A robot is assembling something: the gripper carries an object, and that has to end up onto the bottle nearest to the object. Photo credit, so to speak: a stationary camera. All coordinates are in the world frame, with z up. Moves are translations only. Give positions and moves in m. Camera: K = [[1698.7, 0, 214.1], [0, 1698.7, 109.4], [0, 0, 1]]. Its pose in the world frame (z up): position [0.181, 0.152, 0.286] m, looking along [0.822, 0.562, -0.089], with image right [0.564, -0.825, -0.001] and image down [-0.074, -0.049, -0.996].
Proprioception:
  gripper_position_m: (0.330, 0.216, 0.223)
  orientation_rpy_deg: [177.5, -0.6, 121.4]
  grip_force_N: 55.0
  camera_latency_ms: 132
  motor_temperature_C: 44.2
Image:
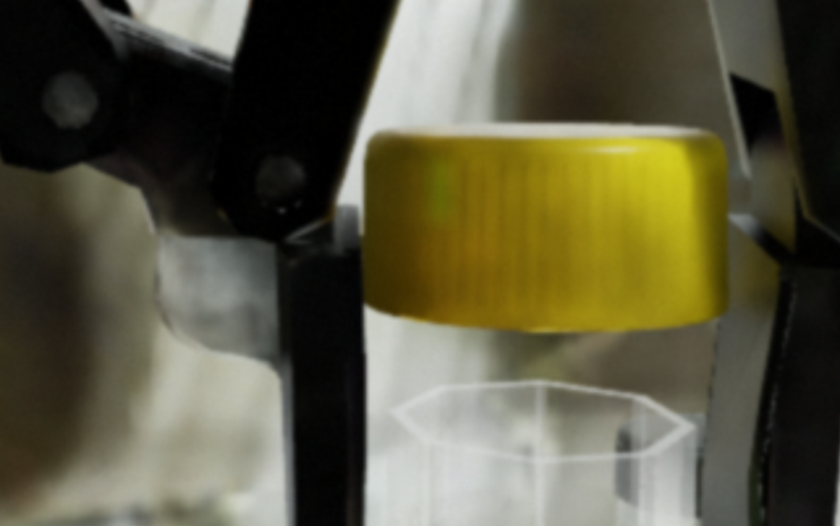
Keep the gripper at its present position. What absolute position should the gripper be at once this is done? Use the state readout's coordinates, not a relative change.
(0.330, 0.216, 0.223)

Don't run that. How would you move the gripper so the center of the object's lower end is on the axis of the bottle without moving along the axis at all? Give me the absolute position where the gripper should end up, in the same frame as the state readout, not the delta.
(0.329, 0.216, 0.223)
